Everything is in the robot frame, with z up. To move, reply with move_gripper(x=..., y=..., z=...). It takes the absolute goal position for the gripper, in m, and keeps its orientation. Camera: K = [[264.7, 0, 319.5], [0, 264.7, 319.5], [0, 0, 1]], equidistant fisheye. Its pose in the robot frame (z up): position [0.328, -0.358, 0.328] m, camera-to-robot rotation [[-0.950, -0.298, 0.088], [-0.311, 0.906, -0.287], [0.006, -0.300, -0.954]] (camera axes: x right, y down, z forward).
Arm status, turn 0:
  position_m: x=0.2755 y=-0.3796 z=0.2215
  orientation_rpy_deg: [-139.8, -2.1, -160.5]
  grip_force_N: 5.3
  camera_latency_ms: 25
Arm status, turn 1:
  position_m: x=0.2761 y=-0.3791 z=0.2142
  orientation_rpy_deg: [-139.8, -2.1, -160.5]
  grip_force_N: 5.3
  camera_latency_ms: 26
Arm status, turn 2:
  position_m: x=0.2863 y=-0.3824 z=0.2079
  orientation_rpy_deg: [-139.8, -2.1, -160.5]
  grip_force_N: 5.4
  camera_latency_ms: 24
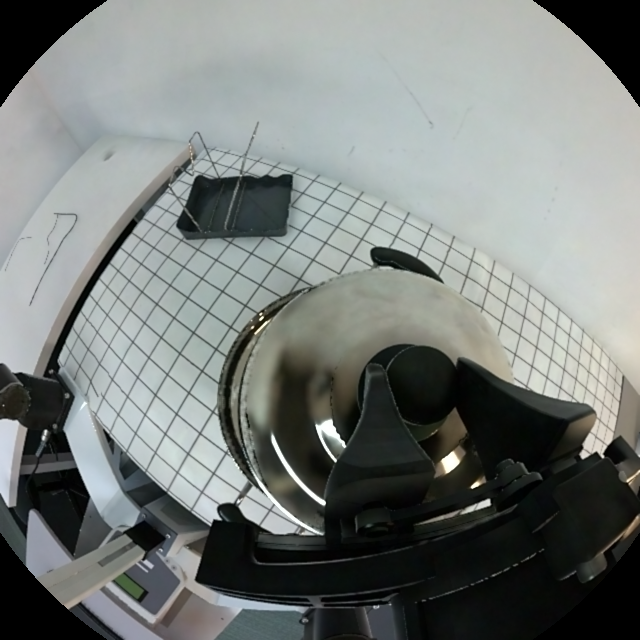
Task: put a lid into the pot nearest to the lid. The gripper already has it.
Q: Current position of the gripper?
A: x=0.2863 y=-0.3824 z=0.2079

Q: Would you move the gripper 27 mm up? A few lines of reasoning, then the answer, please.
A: Now at x=0.2863 y=-0.3824 z=0.2079
Move by x=0.0000 y=0.0000 z=0.0270
x: 0.2863 + 0.0000 = 0.2863
y: -0.3824 + 0.0000 = -0.3824
z: 0.2079 + 0.0270 = 0.2349
So: move_gripper(x=0.2863, y=-0.3824, z=0.2349)

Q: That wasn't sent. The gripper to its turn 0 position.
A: move_gripper(x=0.2755, y=-0.3796, z=0.2215)
